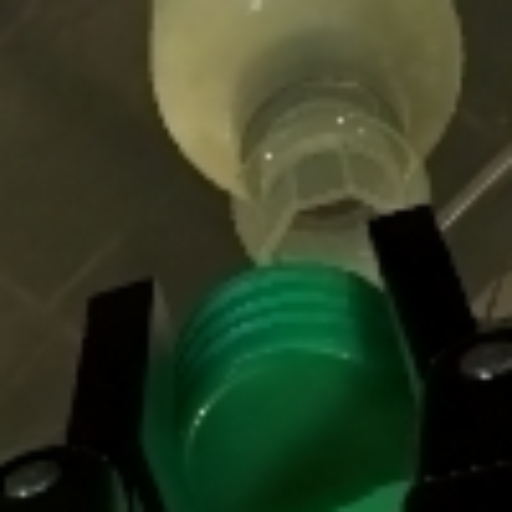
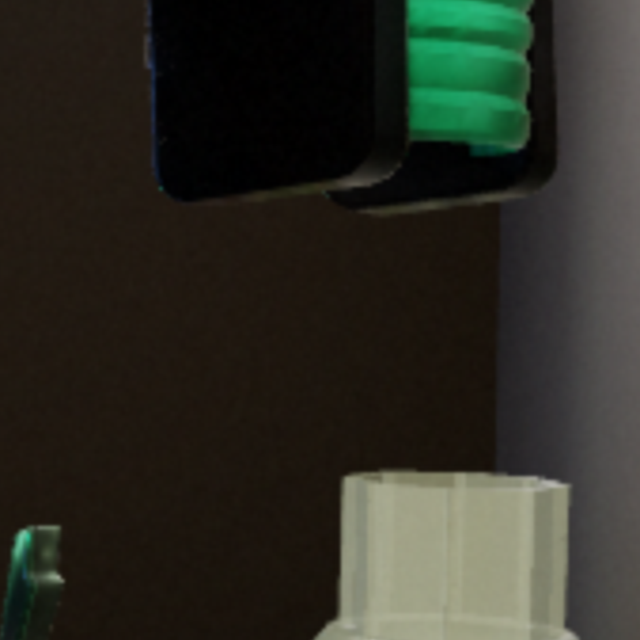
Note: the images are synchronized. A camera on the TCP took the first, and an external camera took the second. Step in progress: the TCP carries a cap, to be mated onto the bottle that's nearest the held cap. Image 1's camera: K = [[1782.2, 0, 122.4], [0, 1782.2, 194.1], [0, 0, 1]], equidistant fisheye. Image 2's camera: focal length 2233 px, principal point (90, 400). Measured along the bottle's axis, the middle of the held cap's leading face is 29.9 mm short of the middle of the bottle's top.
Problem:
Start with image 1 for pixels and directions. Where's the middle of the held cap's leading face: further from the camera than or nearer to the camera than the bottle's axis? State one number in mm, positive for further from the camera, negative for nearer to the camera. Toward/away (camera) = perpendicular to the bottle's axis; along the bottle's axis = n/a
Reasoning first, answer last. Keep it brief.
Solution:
Image 1: leading end at (295, 366), bottle at (342, 262)
Image 2: leading end at (383, 147), bottle at (455, 480)
Let g be the gap along the axis, d the offset away from image 1's camera, and s the offset to the right in image 1
s ≈ -6.7 mm
In image 1 it looks 9.8 mm out along the axis: 0.46 g + 0.89 d + 0.03 s = 9.8
In image 2 it looks 29.6 mm out along the axis: 1.0 g - 0.04 d + 0.07 s = 29.6
Solving: g = 29.9 mm, d = -4.2 mm
So: -4.2
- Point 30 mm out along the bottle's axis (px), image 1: (363, 393)
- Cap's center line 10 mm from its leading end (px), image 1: (300, 418)
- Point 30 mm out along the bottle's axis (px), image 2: (465, 150)
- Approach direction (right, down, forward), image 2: [-0.02, 1.00, 0.05]
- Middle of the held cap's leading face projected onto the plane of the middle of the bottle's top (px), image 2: (373, 480)
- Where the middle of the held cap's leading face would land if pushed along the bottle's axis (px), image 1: (281, 238)
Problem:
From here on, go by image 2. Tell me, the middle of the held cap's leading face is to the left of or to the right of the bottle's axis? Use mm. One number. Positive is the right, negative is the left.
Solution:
-7.4
